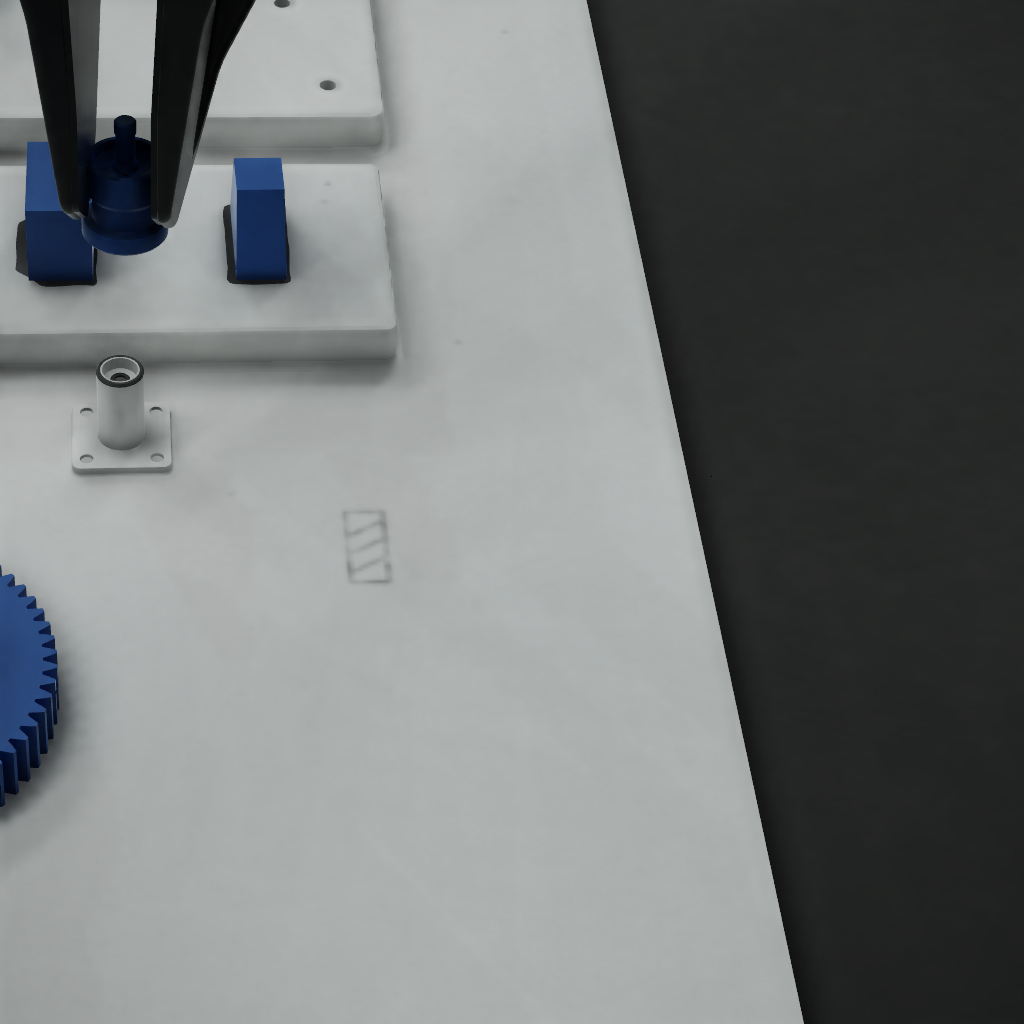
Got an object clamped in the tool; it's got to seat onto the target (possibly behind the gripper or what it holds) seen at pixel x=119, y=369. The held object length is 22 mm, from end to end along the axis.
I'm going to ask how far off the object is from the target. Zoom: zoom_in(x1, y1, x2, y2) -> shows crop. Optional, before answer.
zoom_in(0, 70, 490, 560)
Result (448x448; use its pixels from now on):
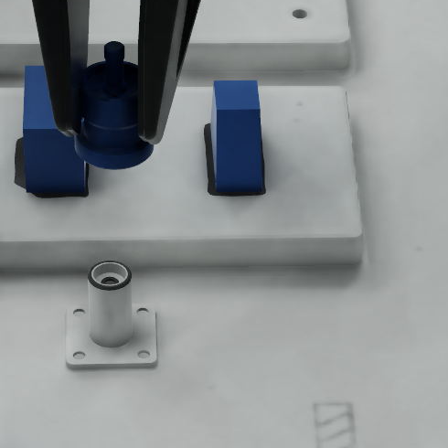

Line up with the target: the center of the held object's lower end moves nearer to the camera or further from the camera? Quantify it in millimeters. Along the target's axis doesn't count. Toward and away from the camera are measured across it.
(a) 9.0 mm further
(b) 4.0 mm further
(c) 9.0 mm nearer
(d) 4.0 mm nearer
b

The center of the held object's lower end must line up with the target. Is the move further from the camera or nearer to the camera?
further

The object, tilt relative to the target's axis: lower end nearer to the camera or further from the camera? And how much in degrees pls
nearer, 3°

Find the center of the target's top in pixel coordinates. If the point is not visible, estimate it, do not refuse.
(109, 273)

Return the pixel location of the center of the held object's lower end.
(114, 148)

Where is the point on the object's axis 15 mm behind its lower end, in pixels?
(114, 79)

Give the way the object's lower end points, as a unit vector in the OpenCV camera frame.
[-0.08, 0.76, 0.64]

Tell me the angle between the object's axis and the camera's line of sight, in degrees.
55°

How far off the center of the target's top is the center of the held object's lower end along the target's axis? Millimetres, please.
33.6 mm

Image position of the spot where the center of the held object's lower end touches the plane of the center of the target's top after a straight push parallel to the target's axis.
(117, 287)

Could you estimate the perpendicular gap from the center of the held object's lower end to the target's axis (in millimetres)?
4.2 mm
